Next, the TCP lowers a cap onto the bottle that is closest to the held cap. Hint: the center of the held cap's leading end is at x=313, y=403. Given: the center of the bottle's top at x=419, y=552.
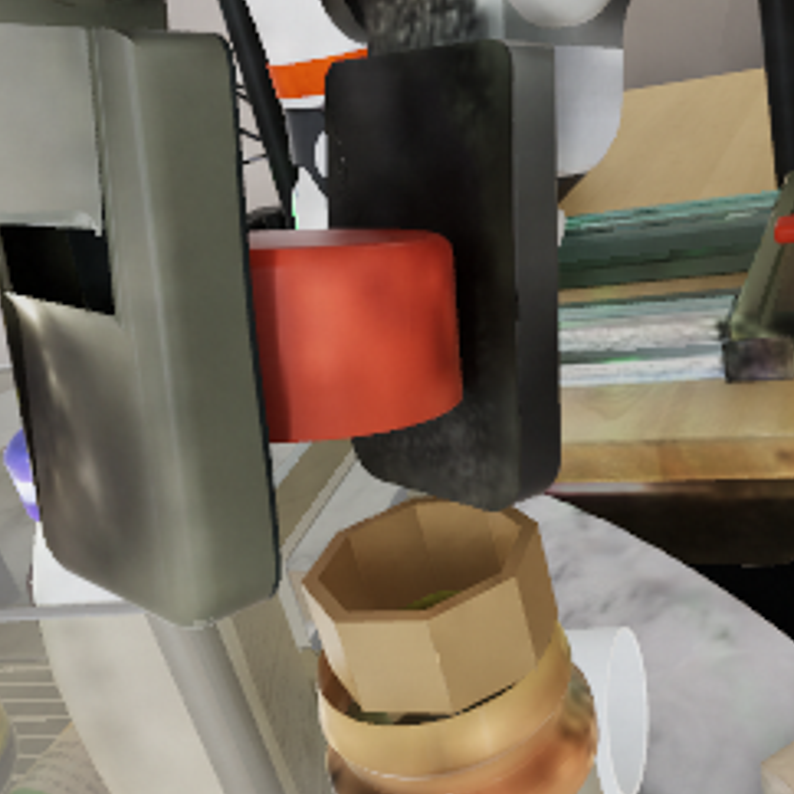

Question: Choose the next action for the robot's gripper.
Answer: Tilt the cap's top 13 deg to the left and 9 deg toward the viewer, pivoting on its lower end. Move the cap 4.8 mm to the right. Then guide it straight on.
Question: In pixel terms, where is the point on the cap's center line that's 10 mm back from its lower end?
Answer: x=304, y=278
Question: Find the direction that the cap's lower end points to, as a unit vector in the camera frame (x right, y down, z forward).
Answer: [0.02, 0.96, 0.27]
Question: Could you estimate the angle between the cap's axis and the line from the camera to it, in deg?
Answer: 78 deg
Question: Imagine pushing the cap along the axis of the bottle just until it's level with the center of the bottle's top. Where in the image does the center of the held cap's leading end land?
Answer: x=366, y=567
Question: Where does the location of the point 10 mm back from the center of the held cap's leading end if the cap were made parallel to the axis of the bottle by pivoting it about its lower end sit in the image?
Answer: x=275, y=286
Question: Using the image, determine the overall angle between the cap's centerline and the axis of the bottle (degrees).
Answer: 16 deg
